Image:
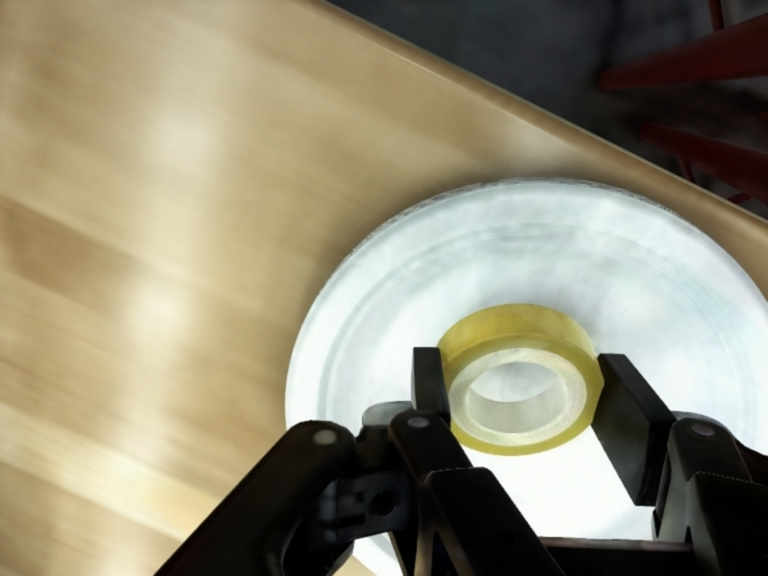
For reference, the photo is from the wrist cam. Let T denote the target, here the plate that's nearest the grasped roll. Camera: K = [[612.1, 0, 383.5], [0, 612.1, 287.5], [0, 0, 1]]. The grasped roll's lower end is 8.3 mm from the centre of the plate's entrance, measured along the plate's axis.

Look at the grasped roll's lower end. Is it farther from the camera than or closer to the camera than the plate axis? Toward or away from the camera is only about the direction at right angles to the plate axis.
Closer
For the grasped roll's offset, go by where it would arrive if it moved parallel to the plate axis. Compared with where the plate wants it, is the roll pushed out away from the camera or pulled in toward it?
Pulled in
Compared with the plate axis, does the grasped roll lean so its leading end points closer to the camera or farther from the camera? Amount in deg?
Closer, 17°
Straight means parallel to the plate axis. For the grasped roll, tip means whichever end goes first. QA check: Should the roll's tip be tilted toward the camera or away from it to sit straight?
The tip should be tilted 17° away from the camera.
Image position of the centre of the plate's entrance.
[525, 433]
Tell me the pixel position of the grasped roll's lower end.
[511, 367]
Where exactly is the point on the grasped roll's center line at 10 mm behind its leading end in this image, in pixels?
[515, 392]
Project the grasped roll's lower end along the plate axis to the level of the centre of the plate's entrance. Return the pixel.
[508, 355]
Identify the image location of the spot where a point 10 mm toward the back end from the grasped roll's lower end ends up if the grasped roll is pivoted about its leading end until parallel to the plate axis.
[514, 383]
